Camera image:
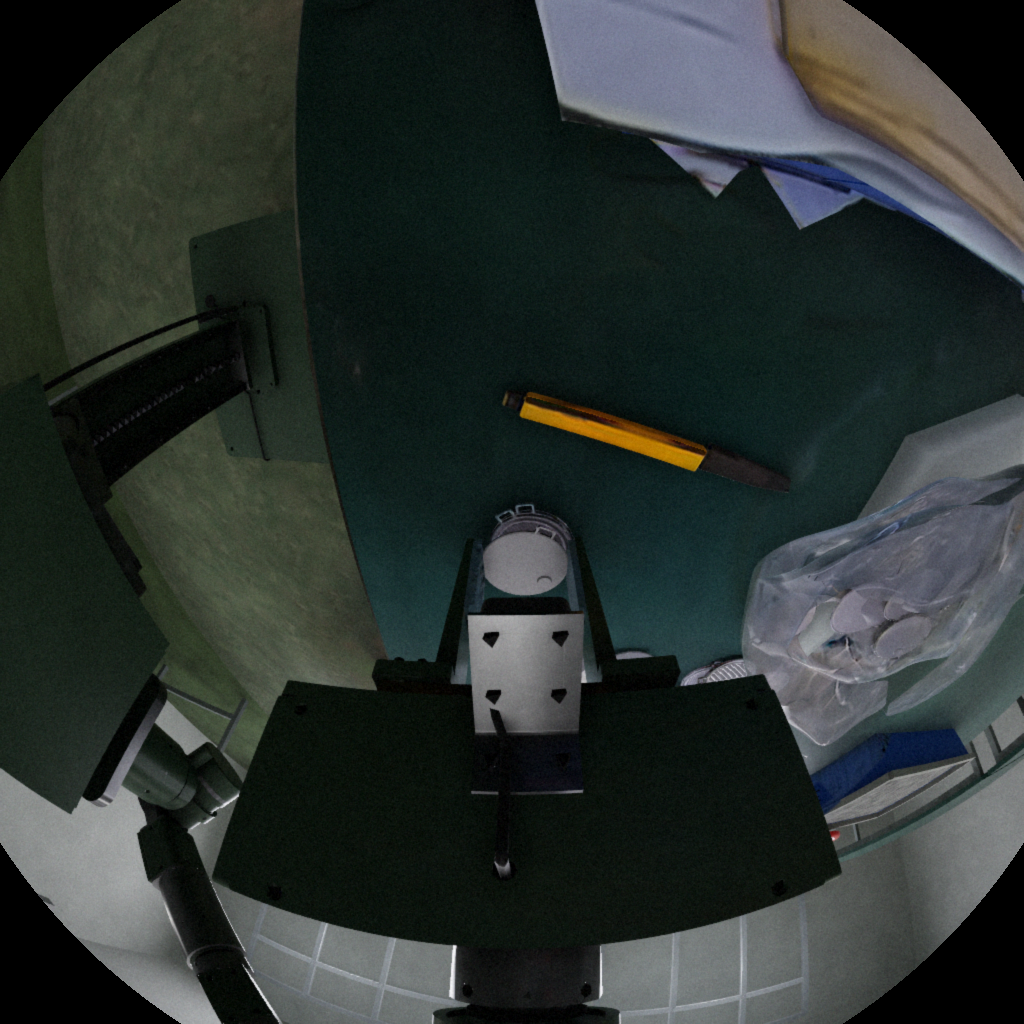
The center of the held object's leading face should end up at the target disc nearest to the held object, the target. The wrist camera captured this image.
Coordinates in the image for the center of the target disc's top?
[528, 545]

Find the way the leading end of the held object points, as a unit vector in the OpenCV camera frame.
[0.04, -0.59, 0.80]

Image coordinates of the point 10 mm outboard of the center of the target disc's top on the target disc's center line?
[526, 558]

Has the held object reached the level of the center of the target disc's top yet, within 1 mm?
no

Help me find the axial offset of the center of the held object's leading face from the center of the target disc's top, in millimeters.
11.4

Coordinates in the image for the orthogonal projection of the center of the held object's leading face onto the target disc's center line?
[526, 560]

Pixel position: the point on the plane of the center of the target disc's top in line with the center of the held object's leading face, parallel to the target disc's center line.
[528, 545]

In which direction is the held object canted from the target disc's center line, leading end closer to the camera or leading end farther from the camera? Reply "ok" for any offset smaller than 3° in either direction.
ok

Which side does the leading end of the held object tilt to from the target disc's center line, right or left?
left

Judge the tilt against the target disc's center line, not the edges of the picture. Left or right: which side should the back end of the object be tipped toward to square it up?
Left
